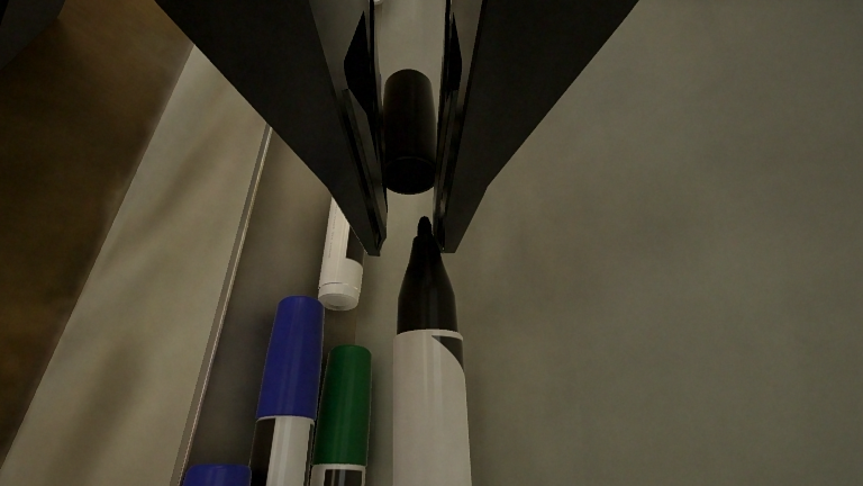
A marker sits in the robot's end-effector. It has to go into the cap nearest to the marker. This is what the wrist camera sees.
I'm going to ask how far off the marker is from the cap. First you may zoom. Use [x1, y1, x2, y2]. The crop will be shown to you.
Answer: [320, 130, 520, 330]
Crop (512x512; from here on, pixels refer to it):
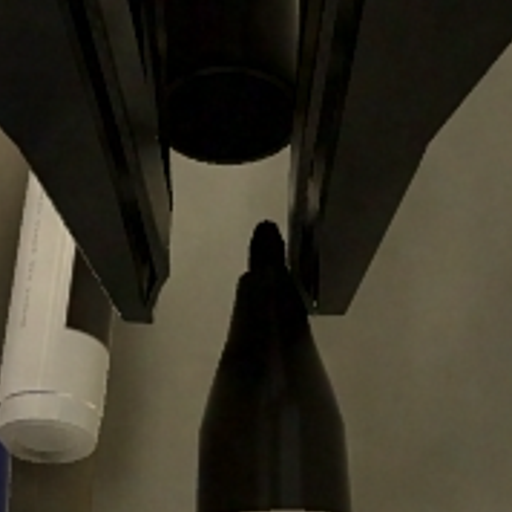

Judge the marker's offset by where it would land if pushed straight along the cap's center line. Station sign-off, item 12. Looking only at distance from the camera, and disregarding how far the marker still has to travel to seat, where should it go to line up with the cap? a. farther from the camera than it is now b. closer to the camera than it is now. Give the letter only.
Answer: b

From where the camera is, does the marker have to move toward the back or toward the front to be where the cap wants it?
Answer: front
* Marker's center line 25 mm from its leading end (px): [272, 437]
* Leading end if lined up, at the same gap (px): [227, 202]
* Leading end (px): [266, 219]
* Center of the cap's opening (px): [227, 117]
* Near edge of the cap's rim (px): [226, 70]

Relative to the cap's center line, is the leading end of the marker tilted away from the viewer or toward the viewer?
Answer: Toward

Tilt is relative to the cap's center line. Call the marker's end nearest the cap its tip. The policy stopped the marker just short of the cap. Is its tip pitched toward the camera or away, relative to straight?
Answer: Its tip is pitched toward the camera.
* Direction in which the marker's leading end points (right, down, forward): [-0.03, -0.91, 0.42]
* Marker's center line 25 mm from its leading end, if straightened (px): [269, 426]

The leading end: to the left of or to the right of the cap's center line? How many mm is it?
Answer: Right, 4.3 mm

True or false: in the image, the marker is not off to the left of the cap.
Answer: True
